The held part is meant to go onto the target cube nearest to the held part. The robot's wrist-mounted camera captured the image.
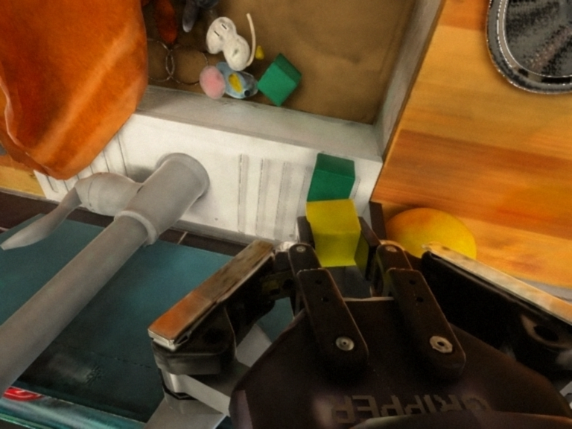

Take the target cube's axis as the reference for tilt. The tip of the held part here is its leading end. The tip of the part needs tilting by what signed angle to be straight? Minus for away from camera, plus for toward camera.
-5°
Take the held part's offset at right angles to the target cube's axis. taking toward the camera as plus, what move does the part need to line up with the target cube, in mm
+3.7 mm
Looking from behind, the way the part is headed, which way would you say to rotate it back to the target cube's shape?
Clockwise.
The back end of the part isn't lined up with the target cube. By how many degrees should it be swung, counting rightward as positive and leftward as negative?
-10°
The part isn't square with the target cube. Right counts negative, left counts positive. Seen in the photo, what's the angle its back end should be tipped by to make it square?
10°
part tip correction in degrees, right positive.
10
